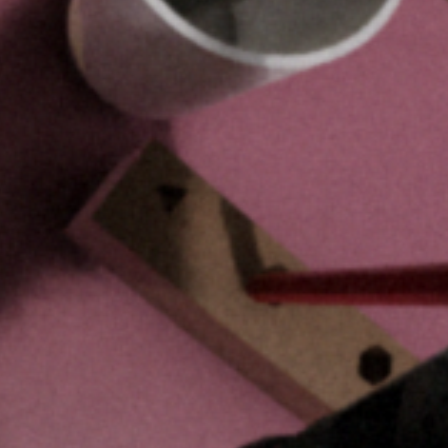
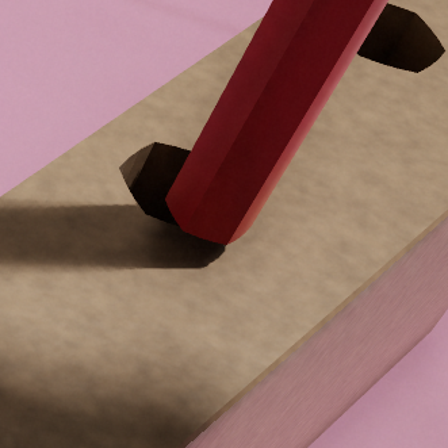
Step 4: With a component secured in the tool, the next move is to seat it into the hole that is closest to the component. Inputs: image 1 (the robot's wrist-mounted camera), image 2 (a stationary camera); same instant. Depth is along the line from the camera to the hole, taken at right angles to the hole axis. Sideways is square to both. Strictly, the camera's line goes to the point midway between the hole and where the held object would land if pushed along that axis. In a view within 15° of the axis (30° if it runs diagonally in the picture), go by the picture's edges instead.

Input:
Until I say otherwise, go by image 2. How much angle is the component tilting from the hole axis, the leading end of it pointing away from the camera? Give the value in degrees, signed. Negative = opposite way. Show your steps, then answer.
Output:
If it were straight, the component would be seen about 51° from end-on
It's seen about 52° from end-on
Its rear end leans 52 - 51 = 1° away from the camera, so its leading end points towards the camera
Answer: -1

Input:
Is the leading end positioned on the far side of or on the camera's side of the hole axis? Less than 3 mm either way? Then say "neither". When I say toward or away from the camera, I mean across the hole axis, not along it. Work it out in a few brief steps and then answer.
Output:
Image 2: leading end at (208, 212), hole at (182, 187)
Image 1: leading end at (259, 288), hole at (276, 285)
Let g be the gap along the axis, d the offset away from image 2's camera, and s the offset to the right in image 2
s ≈ 3.3 mm
In image 2 it looks -1.2 mm out along the axis: 0.78 g + 0.63 d - 0.01 s = -1.2
In image 1 it looks -5.1 mm out along the axis: 0.37 g + 0.84 d - 0.4 s = -5.1
Solving: g = 3.3 mm, d = -6.0 mm
Answer: camera's side

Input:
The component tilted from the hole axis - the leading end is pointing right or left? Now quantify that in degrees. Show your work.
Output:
Leading end at (208, 212)
10 mm back along its center line: (251, 136)
If it were straight, that would be at (249, 136)
The difference has a component of 2.3 px right
At about 11.21 px/mm, that's 2.3 / 11.21 = 0.2 mm
Its rear end leans asin(0.2 / 10) = 1° that way, so its leading end points left
Answer: left, 1°
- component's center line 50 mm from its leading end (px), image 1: (334, 286)
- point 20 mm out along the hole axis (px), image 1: (303, 282)
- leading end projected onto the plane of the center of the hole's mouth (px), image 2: (195, 236)
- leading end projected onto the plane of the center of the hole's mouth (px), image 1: (255, 288)
